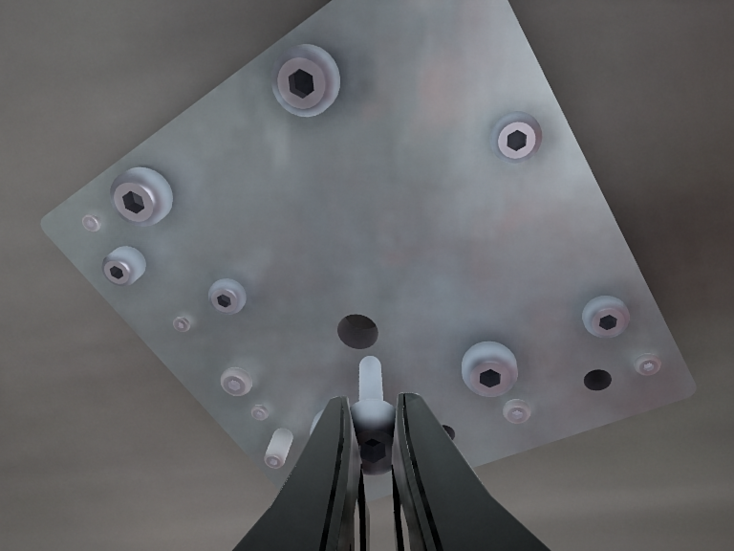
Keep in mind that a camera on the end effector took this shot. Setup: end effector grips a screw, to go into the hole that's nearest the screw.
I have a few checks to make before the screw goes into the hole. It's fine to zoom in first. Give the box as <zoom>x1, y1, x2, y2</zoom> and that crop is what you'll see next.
<zoom>270, 290, 460, 480</zoom>
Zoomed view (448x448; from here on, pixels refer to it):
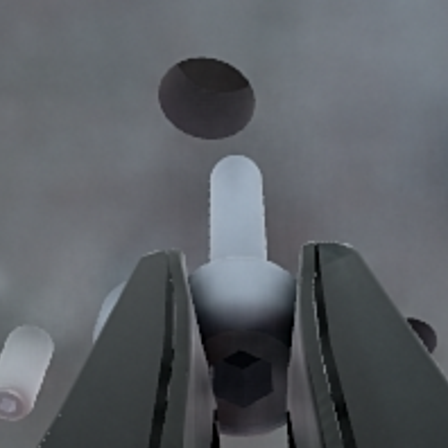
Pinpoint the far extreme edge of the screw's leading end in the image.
[230, 197]
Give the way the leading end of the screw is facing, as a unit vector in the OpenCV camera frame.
[-0.01, -0.32, 0.95]
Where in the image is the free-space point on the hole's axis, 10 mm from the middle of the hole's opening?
[189, 156]
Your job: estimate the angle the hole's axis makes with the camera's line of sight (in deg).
34.7°
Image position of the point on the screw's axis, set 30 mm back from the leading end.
[241, 367]
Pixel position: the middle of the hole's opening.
[206, 99]
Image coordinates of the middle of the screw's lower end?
[235, 175]
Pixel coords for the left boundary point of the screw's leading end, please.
[210, 170]
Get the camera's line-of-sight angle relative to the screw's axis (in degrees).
28.1°
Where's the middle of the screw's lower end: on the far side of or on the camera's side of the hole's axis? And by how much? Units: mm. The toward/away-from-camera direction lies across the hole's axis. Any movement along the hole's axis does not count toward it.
far side, 1.9 mm
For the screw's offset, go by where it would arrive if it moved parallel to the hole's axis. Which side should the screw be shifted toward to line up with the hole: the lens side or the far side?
the lens side
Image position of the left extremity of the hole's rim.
[158, 86]
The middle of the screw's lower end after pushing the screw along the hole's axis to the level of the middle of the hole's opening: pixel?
[247, 125]
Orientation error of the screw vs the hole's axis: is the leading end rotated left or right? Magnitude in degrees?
left, 6.7°
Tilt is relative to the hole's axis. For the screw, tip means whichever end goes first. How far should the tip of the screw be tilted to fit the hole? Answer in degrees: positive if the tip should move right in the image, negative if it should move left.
+6.7°
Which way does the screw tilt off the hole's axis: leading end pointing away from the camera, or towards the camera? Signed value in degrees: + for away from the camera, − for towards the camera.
+10.6
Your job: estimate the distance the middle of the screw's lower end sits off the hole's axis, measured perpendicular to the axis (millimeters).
5.1 mm
